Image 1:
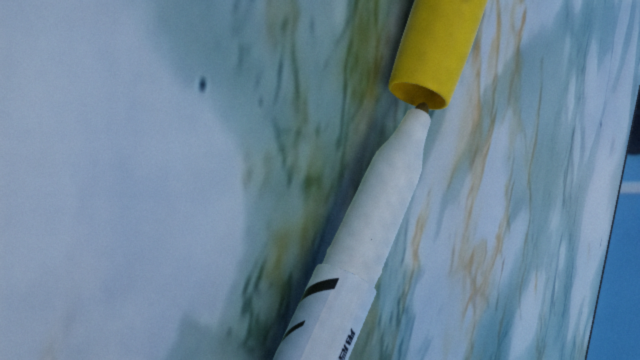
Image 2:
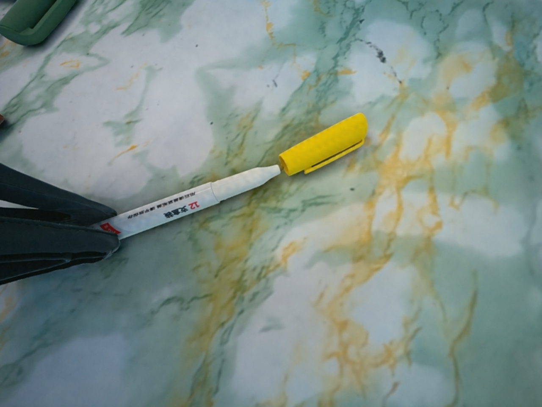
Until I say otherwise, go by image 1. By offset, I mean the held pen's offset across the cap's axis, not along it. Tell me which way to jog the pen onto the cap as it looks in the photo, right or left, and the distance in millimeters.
Left, 1.5 millimeters
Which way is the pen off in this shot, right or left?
It's off to the right.
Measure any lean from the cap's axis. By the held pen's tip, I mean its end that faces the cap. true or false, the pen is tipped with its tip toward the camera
false
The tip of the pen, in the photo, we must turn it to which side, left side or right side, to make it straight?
left
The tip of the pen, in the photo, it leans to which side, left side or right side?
right
